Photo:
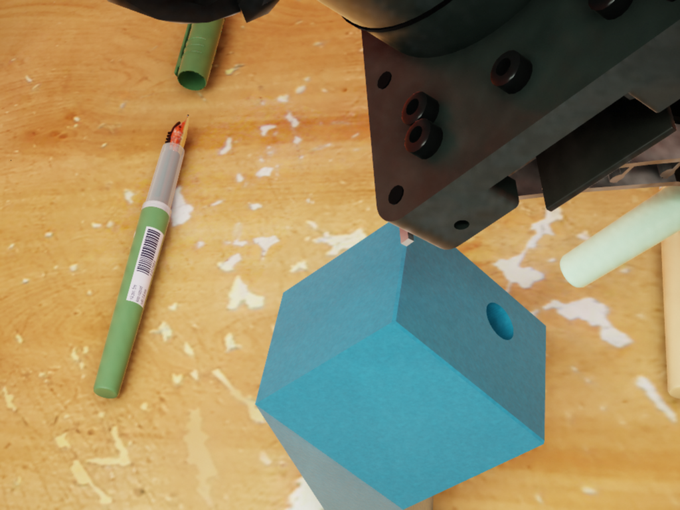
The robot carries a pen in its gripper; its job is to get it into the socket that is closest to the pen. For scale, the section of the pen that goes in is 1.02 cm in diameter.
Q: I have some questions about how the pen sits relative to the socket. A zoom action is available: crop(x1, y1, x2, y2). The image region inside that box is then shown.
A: crop(400, 140, 670, 410)
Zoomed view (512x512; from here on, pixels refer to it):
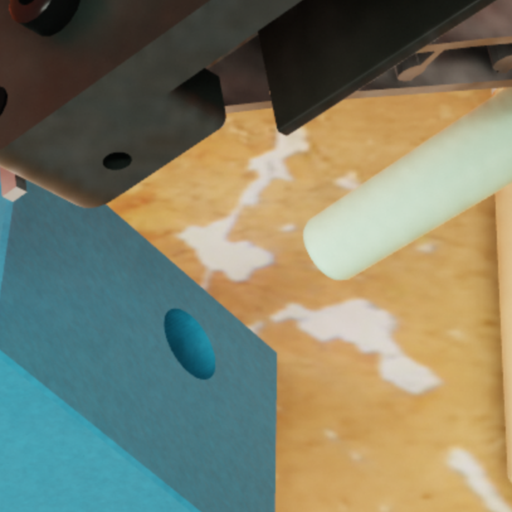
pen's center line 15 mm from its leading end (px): (412, 197)
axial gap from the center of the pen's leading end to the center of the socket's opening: 24.9 mm
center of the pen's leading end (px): (323, 252)
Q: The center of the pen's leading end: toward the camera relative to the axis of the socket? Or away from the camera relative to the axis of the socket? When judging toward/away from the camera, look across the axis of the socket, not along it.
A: toward
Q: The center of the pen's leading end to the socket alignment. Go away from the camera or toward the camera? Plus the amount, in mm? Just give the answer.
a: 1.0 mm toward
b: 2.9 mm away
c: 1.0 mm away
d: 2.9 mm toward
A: c
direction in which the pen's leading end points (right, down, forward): [-0.64, 0.49, 0.60]
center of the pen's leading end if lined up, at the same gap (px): (333, 263)
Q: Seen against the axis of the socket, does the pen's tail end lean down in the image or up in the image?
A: up
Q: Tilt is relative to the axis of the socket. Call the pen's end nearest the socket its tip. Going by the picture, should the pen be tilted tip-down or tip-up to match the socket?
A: tip-up
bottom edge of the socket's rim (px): (209, 378)
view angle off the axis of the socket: 61 deg
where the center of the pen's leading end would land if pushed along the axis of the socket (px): (180, 333)
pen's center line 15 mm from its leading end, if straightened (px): (416, 199)
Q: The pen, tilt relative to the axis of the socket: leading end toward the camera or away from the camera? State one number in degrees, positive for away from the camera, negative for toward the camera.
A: 3
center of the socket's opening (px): (190, 343)
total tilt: 4 deg
